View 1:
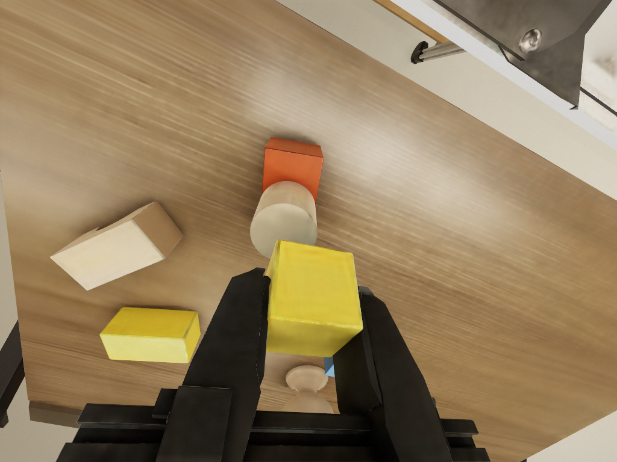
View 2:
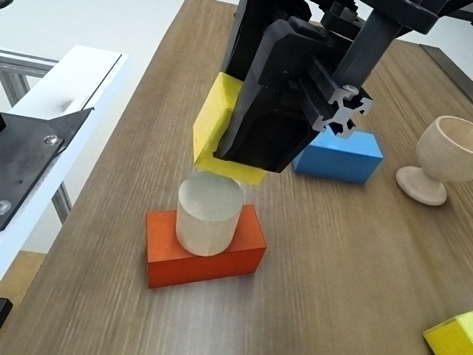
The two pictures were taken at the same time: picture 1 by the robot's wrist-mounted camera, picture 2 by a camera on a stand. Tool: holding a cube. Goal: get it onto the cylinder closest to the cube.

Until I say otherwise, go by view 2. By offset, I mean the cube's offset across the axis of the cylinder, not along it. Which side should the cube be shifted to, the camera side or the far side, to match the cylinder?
The camera side, 11.5 mm.
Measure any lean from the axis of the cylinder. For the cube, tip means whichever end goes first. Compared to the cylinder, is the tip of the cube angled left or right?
Left.
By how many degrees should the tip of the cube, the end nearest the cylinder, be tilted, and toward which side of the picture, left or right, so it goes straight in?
16.7° to the right
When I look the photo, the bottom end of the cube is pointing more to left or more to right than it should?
left
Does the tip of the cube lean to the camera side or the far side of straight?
It leans to the camera side, by 7.9°.
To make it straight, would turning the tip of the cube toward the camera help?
No
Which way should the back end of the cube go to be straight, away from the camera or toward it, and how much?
Toward the camera, 7.9 degrees.
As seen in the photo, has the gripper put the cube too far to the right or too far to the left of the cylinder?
It has put it too far to the right.
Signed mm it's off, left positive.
-1.9 mm
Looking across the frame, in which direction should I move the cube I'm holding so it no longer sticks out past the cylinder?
To the left.
